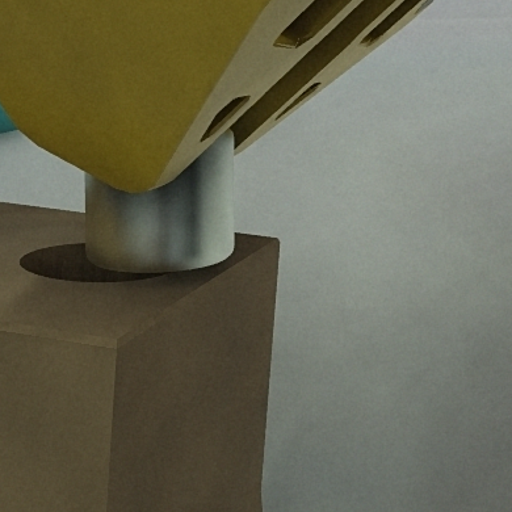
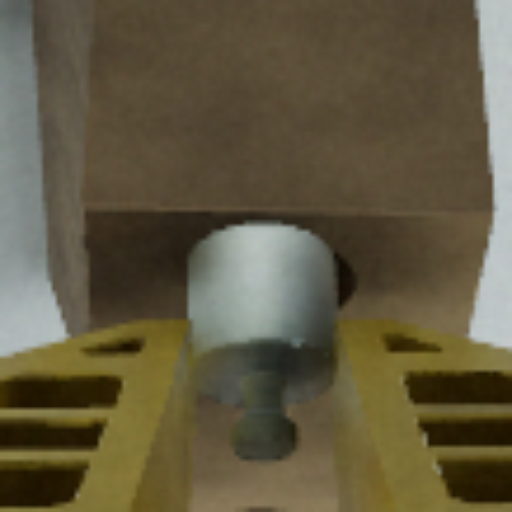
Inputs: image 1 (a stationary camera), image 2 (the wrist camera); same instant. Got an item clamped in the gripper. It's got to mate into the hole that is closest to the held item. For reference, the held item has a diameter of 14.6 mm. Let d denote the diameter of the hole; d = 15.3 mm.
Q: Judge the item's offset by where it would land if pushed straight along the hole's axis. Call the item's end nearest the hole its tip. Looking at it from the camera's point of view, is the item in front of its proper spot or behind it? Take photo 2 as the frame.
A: front
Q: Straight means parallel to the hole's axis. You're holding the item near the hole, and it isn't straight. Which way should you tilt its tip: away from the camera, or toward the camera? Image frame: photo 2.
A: away
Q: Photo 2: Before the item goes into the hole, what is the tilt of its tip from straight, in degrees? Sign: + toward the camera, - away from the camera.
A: +4°
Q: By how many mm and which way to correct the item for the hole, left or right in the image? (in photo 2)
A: 2 mm right
